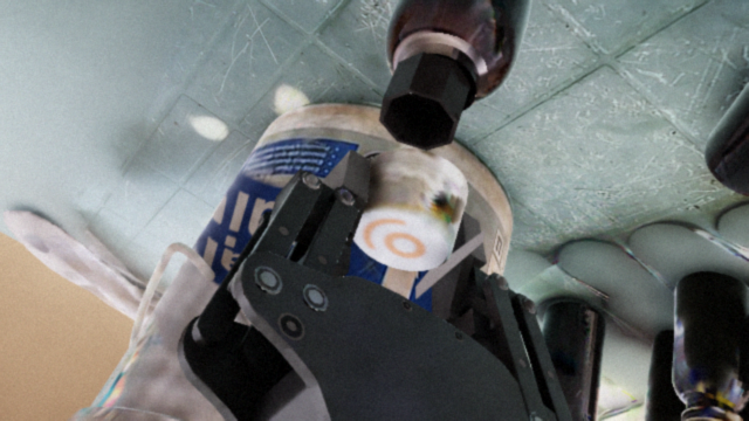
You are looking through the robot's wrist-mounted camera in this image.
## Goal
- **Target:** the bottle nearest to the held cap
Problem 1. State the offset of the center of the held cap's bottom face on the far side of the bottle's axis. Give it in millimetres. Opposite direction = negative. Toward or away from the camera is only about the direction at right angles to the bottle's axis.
+1.3
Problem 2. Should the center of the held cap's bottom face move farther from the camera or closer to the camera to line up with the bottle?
Closer
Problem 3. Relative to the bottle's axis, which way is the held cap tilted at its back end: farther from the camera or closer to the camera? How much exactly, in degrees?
0.5° closer
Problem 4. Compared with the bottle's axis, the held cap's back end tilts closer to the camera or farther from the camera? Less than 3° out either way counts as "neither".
neither
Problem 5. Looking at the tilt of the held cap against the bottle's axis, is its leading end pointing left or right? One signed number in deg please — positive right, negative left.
-1.8
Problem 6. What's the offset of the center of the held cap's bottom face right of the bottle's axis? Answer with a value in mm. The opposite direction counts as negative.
+6.0
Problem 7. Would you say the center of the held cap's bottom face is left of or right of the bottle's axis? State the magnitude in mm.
6.0 mm right
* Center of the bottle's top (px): [418, 121]
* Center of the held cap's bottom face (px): [416, 185]
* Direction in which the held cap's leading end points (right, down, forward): [0.26, -0.78, 0.57]
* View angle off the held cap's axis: 52.0°
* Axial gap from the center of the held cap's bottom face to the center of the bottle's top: 23.1 mm
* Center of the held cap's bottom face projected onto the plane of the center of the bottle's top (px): [435, 130]
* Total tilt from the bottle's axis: 1.9°
